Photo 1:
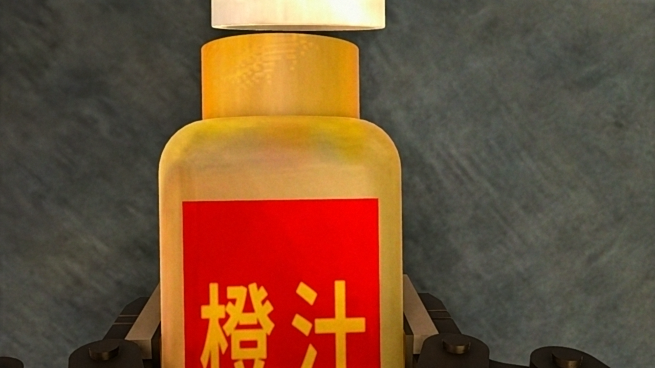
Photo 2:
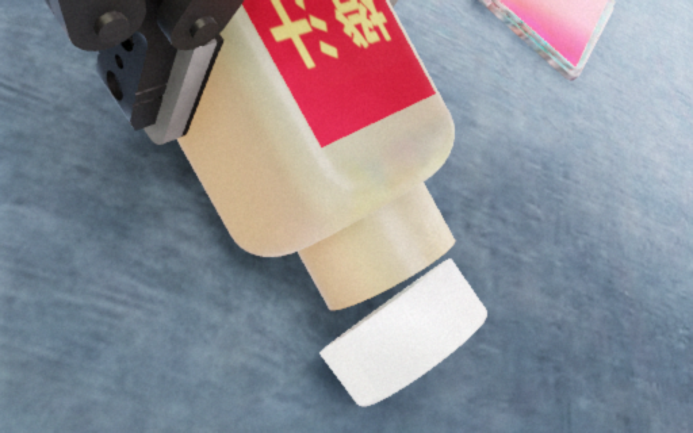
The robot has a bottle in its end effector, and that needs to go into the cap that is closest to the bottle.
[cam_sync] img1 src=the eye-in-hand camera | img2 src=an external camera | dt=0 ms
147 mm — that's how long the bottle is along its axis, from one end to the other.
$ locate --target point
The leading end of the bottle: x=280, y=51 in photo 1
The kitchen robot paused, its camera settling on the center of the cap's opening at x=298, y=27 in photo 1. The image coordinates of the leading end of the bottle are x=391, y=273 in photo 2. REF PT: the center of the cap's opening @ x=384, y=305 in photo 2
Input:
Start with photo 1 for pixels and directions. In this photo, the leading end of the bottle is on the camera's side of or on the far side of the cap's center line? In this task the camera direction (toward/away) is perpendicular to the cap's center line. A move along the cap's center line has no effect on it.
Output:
camera's side
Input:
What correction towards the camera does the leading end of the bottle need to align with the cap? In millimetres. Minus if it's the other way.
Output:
-4.1
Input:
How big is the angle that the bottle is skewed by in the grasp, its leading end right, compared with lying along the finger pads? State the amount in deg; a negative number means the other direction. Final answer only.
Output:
-0.6
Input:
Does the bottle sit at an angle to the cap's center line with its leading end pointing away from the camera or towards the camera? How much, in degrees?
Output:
12.0 degrees away
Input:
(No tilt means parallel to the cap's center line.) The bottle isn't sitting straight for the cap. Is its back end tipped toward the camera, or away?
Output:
Toward
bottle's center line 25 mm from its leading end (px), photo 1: x=282, y=162
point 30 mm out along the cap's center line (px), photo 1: x=300, y=156
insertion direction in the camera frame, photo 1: [0.00, -0.98, -0.21]
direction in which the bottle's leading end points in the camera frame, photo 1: [-0.01, -1.00, -0.01]
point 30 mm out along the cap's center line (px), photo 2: x=314, y=207
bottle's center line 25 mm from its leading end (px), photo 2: x=342, y=184
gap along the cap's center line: 5.3 mm
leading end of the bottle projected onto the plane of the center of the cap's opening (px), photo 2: x=404, y=291
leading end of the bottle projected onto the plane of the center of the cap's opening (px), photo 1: x=280, y=27
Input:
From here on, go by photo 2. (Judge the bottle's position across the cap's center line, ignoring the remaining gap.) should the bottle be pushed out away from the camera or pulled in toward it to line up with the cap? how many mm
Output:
pushed out away from the camera, 0.9 mm
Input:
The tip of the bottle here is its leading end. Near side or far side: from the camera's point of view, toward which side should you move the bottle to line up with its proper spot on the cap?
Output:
Far side
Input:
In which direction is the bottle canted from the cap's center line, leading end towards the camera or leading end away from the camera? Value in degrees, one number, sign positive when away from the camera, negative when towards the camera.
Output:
9.9
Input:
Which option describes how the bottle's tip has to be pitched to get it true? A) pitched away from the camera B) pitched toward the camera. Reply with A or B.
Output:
B
